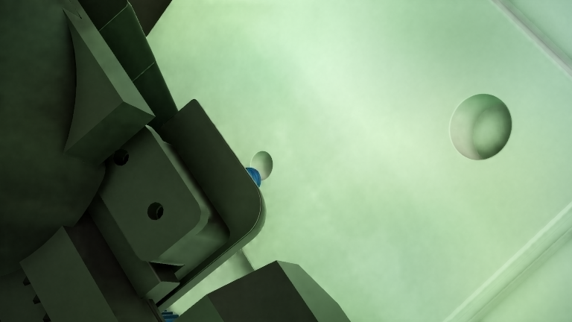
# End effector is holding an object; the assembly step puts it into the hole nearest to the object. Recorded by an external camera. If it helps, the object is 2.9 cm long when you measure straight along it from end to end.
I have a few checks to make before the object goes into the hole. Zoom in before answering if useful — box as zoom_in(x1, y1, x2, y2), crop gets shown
zoom_in(210, 130, 320, 240)
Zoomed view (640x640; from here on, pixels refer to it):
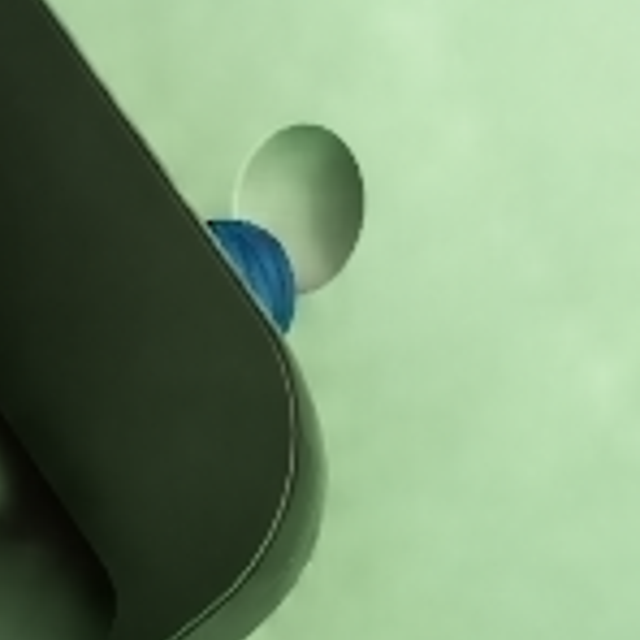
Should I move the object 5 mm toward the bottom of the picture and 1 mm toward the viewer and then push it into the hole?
No. That move goes the wrong way. Swing the object's rear end 7.1° toward the top of the picture and 6.8° away from the viewer, pivoting on its leading end. Shift the object 5 mm toward the top of the picture and 1 mm toward the viewer. Then push it straight in.
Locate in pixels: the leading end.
(235, 296)
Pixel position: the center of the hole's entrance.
(296, 209)
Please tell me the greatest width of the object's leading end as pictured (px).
155 px
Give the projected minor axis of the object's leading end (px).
124 px
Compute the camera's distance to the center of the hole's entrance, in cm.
25.0 cm
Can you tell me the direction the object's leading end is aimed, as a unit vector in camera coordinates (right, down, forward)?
[0.54, -0.03, 0.84]
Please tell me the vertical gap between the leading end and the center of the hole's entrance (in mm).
3 mm
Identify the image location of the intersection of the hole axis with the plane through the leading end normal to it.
(265, 204)
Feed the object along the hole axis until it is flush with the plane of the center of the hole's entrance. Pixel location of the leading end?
(266, 300)
